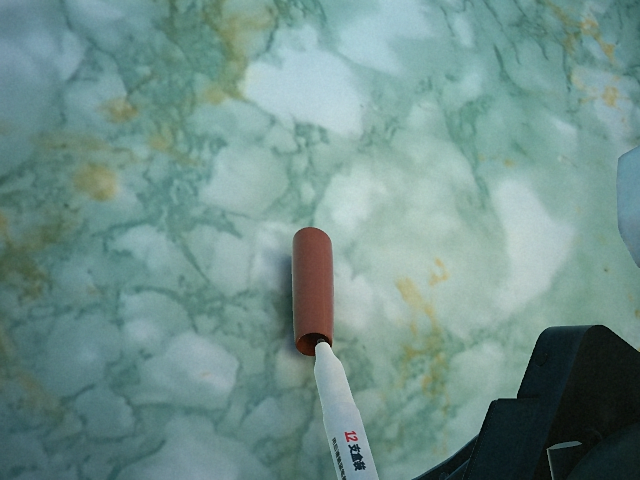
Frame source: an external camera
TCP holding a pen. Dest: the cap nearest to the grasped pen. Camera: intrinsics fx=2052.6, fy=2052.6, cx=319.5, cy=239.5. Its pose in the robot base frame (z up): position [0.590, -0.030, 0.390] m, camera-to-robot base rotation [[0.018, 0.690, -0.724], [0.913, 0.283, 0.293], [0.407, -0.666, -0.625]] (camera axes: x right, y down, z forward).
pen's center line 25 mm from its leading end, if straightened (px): (321, 407)
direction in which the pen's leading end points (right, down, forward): [-0.17, -0.58, 0.79]
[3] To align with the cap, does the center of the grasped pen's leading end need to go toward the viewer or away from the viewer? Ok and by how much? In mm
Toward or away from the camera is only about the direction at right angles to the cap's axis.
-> 4.6 mm away
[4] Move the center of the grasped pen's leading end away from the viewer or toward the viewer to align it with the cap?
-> away
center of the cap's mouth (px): (313, 344)
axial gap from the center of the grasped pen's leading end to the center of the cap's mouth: 2.5 mm
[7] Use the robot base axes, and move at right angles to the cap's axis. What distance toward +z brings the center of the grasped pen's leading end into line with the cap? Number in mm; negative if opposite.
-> -4.9
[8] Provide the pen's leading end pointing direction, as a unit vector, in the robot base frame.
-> [-0.98, -0.09, -0.17]
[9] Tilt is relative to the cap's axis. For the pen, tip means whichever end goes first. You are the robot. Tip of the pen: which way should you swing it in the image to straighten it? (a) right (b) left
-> a
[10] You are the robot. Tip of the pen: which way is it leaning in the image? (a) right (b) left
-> b
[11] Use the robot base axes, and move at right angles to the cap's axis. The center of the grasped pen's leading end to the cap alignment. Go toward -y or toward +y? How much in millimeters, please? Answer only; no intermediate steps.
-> 0.2 mm +y
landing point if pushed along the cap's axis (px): (320, 333)
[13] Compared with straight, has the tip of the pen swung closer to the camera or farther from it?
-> farther
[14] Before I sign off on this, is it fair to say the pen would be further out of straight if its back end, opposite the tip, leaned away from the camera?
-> No
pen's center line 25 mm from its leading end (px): (336, 397)
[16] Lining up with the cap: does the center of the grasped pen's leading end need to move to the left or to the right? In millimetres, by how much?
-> 1.8 mm left
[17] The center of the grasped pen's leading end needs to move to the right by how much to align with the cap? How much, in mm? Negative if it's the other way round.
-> -1.8
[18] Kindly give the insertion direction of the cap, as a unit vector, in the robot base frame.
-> [-1.00, 0.00, 0.01]
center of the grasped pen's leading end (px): (320, 339)
